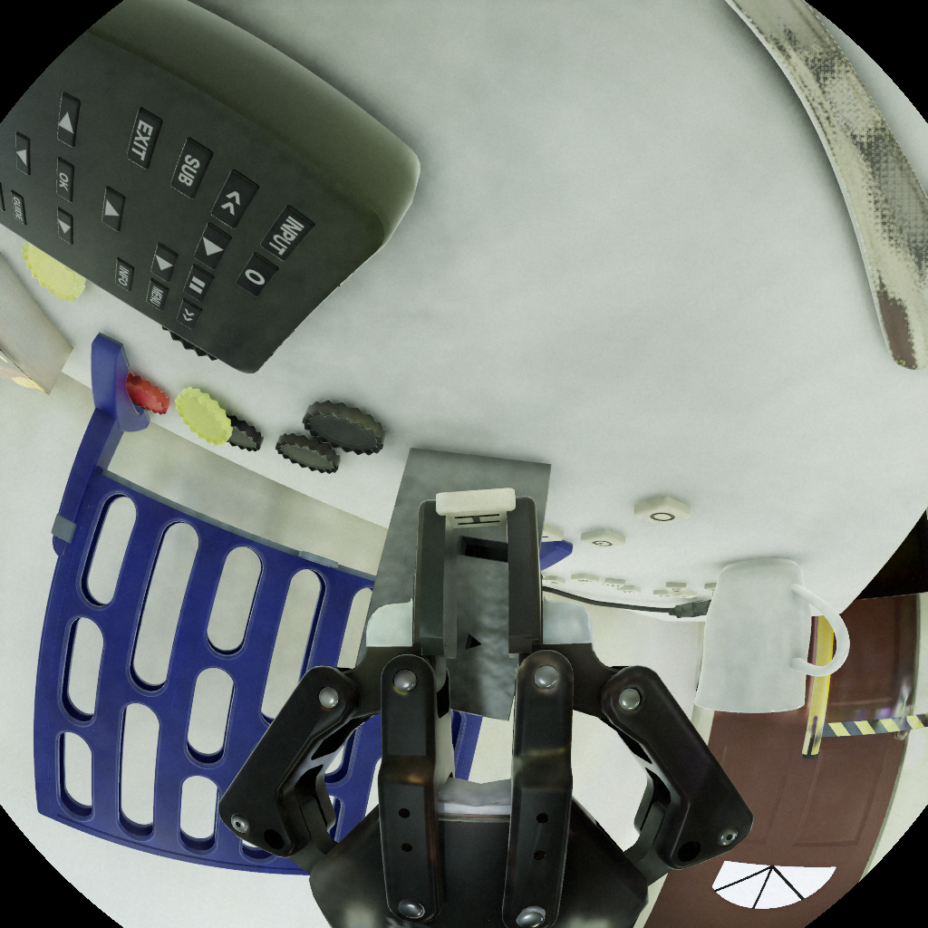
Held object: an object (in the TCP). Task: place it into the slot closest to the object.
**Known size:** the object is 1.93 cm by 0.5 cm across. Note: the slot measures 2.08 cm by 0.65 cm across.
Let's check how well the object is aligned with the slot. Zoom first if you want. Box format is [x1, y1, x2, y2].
[420, 460, 530, 570]
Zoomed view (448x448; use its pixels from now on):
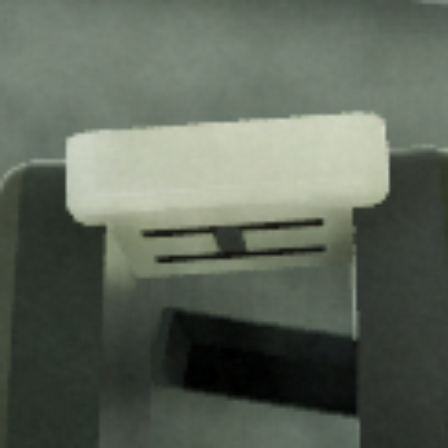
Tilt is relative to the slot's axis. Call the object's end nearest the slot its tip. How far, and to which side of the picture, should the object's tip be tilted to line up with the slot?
2° to the right
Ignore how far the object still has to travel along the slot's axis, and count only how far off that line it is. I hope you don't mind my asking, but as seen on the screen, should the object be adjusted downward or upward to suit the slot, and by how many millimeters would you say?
Downward, 3.1 mm
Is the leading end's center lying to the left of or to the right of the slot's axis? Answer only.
Left
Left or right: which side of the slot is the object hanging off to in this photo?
left
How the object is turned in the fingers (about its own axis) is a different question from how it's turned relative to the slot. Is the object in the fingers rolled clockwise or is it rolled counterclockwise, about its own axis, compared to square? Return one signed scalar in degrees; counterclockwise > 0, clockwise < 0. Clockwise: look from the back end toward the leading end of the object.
2
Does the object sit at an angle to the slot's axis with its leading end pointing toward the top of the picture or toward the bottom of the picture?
Up
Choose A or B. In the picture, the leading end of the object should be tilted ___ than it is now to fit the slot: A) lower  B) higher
A
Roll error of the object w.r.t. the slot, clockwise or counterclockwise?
Counterclockwise
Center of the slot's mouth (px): (284, 365)
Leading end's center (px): (243, 239)
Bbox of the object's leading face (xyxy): [107, 195, 383, 282]
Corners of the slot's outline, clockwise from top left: (173, 310), (411, 347), (399, 421), (158, 382)
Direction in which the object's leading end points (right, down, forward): [0.10, 0.37, 0.93]
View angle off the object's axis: 14°
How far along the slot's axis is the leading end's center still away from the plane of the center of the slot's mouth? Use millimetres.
Can't tell exactly from nearly end-on: about 24 to 39 mm. A side view would help.
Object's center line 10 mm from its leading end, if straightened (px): (227, 193)
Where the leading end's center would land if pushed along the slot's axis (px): (276, 330)
